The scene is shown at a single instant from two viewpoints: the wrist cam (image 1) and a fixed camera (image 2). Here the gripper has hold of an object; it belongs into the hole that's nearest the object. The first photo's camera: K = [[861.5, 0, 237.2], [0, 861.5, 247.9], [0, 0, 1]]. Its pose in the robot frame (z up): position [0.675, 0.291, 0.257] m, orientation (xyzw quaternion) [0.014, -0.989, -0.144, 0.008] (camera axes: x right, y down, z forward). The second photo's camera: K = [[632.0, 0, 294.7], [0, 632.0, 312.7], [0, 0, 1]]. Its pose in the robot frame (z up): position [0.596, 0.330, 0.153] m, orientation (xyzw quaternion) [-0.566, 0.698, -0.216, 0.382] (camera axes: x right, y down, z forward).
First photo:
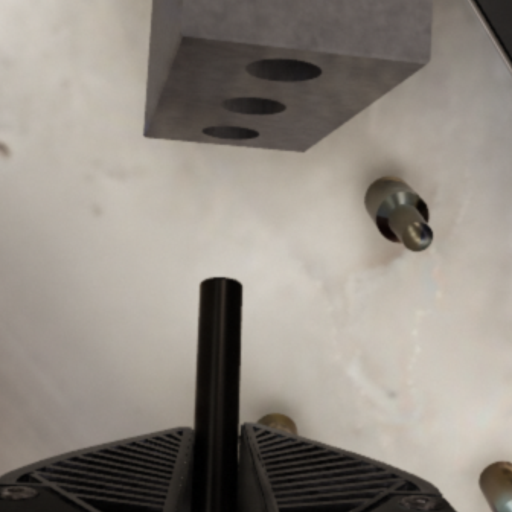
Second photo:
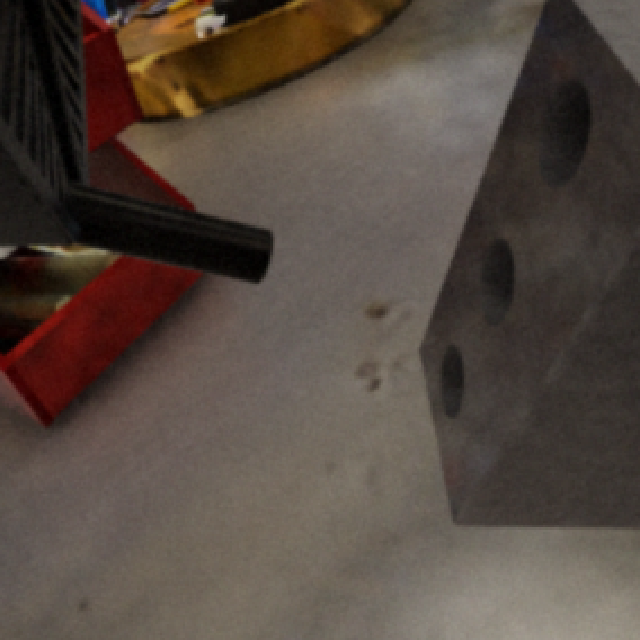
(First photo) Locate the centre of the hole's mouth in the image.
[253, 106]
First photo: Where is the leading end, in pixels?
[221, 282]
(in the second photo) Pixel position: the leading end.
[266, 257]
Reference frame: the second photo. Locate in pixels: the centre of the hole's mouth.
[496, 282]
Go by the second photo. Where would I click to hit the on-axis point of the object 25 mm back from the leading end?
[96, 218]
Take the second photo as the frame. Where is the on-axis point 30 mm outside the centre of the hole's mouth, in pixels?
[295, 273]
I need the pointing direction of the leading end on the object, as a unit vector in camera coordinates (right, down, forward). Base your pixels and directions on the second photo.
[0.95, 0.20, 0.23]
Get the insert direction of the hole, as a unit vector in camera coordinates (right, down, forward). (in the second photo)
[1.00, 0.04, 0.08]
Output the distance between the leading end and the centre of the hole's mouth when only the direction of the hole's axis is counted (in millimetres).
34 mm
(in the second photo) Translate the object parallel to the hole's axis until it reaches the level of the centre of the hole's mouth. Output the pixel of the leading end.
[488, 268]
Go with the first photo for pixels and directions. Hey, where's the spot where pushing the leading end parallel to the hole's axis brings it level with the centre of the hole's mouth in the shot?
[231, 105]
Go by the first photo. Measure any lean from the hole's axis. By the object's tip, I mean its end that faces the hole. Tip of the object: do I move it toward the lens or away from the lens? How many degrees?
Toward the lens, 13°
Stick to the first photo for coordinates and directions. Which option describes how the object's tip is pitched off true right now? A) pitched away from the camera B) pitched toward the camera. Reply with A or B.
A
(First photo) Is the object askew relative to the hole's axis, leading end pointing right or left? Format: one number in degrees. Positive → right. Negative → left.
-2
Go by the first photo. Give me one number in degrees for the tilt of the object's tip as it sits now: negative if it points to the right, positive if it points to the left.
+2°
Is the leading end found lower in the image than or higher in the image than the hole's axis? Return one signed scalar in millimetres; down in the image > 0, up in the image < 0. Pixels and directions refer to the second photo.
-2
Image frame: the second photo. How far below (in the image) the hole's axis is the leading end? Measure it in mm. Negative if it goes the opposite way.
-2
